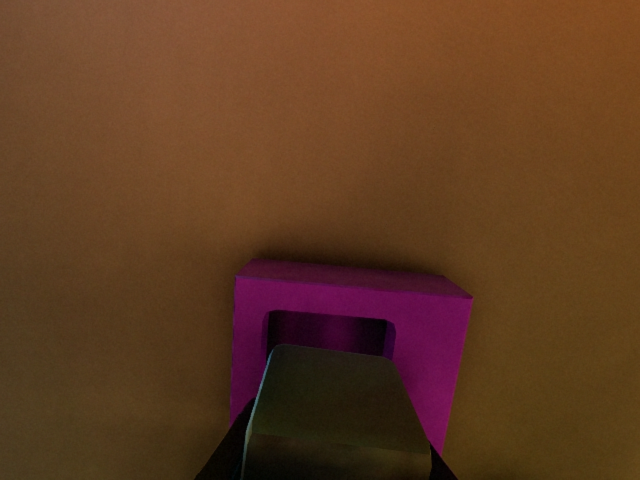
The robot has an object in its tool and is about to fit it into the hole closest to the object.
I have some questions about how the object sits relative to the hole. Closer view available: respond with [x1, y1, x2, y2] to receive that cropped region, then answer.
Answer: [210, 230, 460, 480]
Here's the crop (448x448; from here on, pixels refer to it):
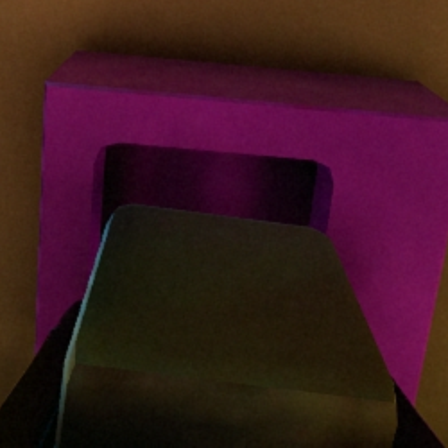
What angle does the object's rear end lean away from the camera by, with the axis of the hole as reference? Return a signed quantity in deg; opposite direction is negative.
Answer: -0.4
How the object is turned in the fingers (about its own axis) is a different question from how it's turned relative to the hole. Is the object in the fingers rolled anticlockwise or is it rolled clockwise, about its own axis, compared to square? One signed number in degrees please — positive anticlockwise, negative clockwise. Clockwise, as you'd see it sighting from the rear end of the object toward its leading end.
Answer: -9.3
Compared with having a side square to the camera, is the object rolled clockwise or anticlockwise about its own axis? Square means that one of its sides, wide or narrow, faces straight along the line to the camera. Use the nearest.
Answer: Clockwise
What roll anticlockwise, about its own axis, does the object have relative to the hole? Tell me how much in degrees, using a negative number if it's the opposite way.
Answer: -3.1
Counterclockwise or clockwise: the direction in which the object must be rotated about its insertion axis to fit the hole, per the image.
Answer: counterclockwise
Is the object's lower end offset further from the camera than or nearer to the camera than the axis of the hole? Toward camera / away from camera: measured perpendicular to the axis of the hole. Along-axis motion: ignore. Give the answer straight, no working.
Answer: Further
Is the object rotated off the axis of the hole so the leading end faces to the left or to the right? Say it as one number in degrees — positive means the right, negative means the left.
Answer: -0.7
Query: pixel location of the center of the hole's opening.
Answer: (205, 259)
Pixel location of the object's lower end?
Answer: (206, 303)
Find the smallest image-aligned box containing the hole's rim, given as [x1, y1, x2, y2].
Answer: [83, 140, 337, 369]
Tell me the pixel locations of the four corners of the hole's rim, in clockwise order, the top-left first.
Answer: (95, 140), (337, 162), (305, 369), (83, 349)
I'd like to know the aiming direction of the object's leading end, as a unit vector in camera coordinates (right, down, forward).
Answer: [0.00, -0.17, 0.98]
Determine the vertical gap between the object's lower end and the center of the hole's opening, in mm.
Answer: 3.5 mm
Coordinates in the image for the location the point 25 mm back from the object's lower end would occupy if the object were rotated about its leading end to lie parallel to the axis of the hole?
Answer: (208, 440)
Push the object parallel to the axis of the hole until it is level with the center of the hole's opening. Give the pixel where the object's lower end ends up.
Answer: (206, 290)
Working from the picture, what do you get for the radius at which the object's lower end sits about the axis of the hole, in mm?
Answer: 6.6 mm
